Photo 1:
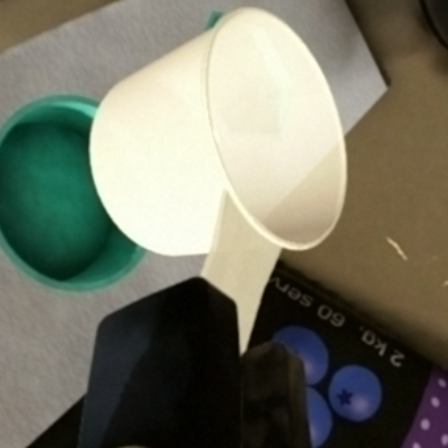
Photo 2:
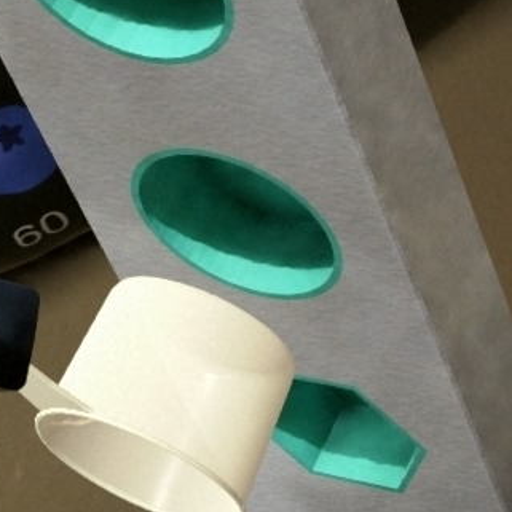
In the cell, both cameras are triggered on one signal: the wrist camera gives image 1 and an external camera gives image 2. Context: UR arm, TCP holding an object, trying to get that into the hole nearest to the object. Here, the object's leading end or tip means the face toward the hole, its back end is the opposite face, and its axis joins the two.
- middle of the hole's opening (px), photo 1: (78, 191)
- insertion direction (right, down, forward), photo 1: [-0.65, 0.21, 0.73]
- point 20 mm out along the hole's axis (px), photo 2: (197, 295)
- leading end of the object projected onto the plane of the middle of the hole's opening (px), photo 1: (120, 176)
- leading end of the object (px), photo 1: (160, 164)
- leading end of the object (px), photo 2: (205, 326)
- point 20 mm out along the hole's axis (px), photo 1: (118, 178)

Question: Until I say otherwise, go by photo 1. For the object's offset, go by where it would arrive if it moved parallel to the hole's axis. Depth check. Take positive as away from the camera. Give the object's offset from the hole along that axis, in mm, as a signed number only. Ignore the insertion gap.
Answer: +13.5

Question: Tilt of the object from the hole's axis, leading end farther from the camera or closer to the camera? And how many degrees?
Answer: closer, 8.8 deg

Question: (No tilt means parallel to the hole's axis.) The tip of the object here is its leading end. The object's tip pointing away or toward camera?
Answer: toward
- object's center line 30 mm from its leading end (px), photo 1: (260, 132)
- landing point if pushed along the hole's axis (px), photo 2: (239, 261)
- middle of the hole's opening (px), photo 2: (234, 226)
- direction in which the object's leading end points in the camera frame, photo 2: [0.43, -0.82, 0.39]
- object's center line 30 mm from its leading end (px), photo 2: (150, 444)

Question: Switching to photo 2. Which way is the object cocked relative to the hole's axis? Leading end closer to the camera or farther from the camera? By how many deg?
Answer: closer, 8.4 deg

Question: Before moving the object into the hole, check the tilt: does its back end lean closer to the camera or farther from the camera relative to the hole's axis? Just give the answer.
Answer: farther
